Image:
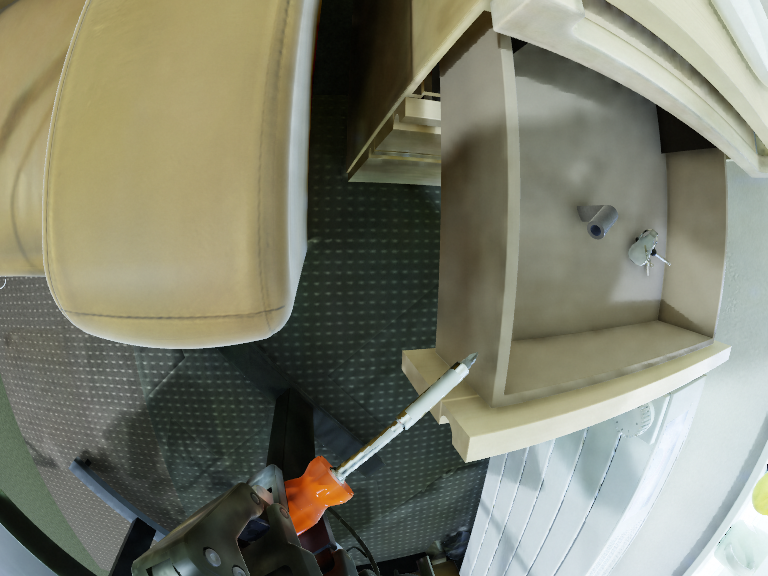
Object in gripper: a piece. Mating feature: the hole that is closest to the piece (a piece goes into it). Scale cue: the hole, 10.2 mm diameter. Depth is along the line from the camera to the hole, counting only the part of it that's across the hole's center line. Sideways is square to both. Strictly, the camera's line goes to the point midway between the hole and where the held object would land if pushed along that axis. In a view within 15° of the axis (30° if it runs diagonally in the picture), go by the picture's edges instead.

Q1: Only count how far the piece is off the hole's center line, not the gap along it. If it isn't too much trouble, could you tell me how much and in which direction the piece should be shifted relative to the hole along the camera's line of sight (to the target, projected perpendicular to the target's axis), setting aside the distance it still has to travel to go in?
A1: 2.0 mm away from the camera
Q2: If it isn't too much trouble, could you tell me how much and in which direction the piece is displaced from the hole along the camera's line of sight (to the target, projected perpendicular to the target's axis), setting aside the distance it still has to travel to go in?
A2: 2.0 mm toward the camera
